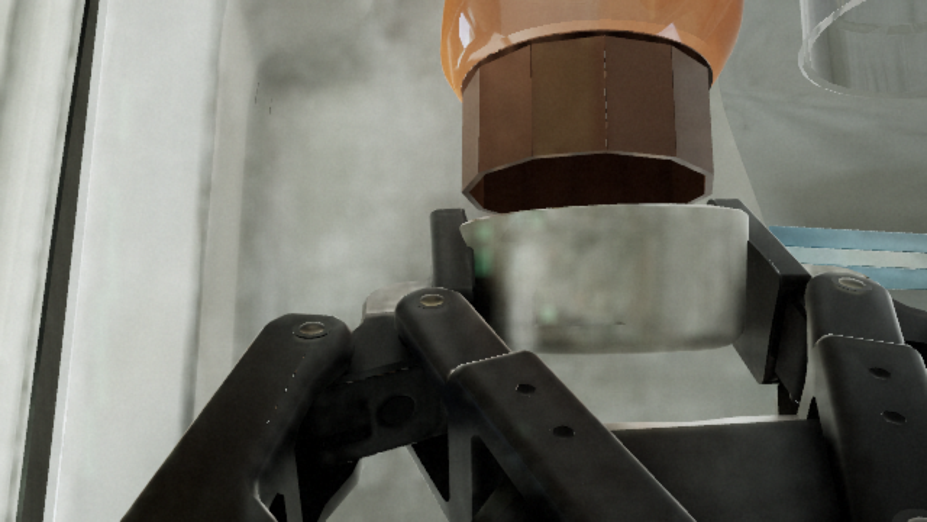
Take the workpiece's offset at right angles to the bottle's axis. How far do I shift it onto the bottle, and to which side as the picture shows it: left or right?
3 mm to the left
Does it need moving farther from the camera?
No.
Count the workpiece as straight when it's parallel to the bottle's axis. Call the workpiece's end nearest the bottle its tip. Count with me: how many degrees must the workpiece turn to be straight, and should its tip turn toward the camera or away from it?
8 degrees, away from the camera.
